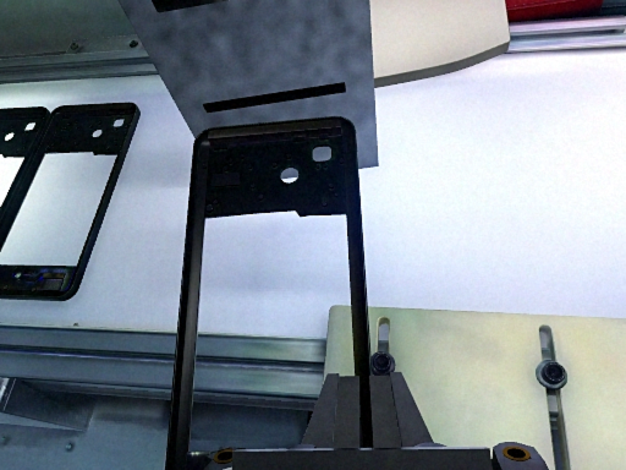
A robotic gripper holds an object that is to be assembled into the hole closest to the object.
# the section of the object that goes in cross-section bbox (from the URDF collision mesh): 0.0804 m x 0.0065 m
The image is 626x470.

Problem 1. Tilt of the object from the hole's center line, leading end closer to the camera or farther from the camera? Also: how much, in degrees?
closer, 7.6 degrees

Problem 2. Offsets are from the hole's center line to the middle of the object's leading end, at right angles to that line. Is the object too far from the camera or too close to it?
Too close to the camera, by 15.6 mm.

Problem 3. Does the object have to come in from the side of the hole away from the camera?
No

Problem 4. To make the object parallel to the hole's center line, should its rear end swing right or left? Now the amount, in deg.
right, 0.9 degrees

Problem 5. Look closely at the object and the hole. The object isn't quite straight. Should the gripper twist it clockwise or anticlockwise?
anticlockwise

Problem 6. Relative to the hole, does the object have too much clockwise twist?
Yes.

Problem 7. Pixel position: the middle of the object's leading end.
(274, 124)

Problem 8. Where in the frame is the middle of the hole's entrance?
(273, 98)

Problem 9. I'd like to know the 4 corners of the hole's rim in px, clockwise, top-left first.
(202, 103), (344, 82), (346, 92), (206, 113)

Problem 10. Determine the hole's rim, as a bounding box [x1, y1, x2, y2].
[202, 82, 346, 113]

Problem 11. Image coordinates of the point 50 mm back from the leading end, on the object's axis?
(273, 216)

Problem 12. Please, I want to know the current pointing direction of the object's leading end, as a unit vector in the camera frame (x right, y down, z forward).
[-0.02, -0.93, 0.38]

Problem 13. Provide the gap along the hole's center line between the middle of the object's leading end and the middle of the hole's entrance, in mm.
34.6 mm

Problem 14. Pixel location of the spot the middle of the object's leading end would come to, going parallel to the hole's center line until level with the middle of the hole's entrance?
(273, 76)

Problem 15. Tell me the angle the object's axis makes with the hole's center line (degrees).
7.6 degrees

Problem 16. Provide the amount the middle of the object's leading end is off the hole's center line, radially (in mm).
15.6 mm
